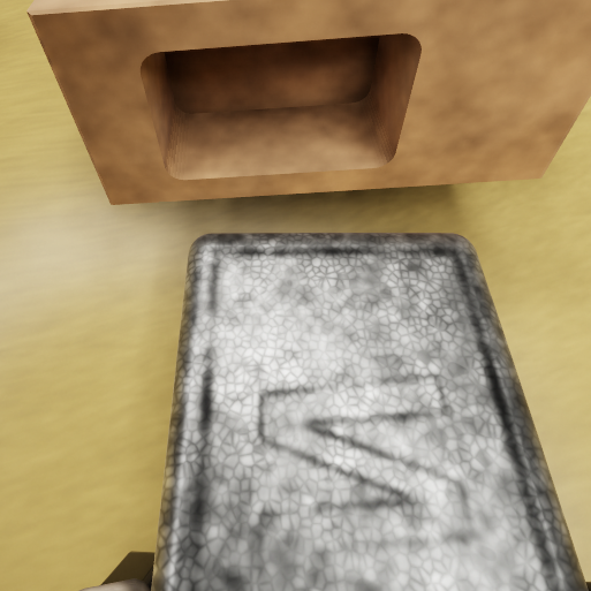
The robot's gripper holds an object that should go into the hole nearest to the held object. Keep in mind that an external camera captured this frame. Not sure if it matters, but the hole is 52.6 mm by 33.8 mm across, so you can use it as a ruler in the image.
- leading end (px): (319, 263)
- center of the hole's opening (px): (279, 116)
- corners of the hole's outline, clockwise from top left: (133, 53), (426, 31), (393, 166), (168, 181)
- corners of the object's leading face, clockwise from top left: (193, 226), (467, 226), (419, 293), (208, 292)
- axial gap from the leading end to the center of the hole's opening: 22.9 mm
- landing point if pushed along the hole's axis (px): (306, 181)
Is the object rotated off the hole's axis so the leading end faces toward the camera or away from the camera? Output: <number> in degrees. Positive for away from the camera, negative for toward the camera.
-7
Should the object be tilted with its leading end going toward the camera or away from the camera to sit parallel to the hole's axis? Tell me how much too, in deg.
away, 7°
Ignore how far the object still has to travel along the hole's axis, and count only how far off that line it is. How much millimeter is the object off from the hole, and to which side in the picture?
3.7 mm to the right
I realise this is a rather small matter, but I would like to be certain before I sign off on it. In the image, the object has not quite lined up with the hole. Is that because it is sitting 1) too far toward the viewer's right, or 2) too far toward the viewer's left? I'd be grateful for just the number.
1
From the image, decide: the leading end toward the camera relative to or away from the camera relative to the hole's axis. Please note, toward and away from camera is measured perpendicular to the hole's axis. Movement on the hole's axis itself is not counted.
away
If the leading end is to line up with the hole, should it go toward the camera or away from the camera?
toward
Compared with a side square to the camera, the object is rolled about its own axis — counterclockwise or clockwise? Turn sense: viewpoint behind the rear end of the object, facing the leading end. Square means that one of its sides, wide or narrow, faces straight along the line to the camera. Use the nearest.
clockwise
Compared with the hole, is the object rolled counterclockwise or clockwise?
clockwise
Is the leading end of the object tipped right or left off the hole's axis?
right
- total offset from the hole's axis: 21.0 mm
